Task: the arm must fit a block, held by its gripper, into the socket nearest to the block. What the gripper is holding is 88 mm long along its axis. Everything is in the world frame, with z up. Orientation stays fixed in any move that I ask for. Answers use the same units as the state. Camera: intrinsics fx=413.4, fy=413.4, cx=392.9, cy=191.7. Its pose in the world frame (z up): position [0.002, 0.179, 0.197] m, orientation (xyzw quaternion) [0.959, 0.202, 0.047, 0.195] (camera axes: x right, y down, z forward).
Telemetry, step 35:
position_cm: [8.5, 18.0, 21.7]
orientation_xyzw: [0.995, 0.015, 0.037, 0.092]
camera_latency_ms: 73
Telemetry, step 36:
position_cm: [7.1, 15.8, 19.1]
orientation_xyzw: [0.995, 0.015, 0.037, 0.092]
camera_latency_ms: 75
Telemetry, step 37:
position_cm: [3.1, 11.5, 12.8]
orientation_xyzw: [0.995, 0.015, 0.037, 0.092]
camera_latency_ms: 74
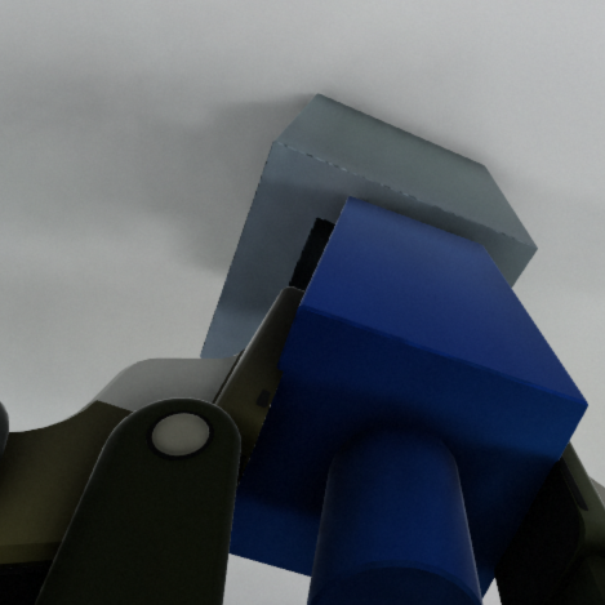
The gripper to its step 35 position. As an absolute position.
[8.5, 18.0, 21.7]
